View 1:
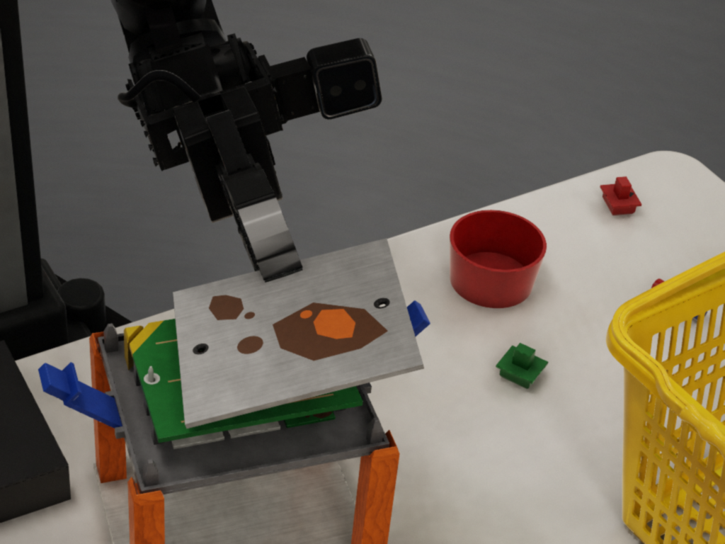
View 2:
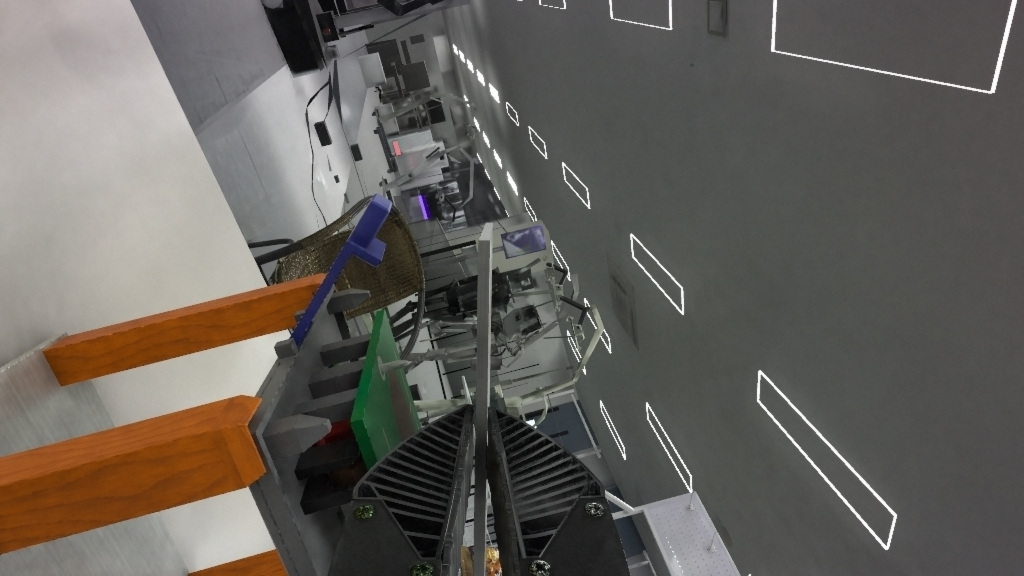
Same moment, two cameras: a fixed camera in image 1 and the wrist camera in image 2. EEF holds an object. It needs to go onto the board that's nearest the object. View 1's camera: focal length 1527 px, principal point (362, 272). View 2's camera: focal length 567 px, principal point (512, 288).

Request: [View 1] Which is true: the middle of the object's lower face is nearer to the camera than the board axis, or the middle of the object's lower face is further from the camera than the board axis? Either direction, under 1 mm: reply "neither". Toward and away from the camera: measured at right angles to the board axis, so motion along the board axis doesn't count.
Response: Nearer
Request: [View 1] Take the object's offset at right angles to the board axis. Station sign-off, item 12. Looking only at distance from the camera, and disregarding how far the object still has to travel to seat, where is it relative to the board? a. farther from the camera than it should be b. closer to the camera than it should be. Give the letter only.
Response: b
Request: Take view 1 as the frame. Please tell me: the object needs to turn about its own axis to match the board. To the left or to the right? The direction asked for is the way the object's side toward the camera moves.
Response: Right
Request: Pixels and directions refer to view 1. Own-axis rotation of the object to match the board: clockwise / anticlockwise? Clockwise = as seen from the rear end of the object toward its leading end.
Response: Anticlockwise
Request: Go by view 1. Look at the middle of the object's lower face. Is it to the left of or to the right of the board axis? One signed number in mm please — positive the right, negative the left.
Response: 30.6
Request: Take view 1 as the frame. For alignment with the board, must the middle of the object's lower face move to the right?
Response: No
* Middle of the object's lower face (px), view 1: (292, 330)
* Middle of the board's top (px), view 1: (241, 363)
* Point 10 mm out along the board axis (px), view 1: (241, 351)
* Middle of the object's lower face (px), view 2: (480, 393)
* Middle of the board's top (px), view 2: (420, 486)
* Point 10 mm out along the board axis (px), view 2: (443, 479)
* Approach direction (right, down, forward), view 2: [-0.97, 0.25, -0.07]
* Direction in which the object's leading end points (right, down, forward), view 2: [-1.00, -0.02, -0.03]
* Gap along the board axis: 34.1 mm
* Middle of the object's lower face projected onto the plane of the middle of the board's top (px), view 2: (403, 414)
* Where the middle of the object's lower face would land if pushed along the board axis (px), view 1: (290, 370)
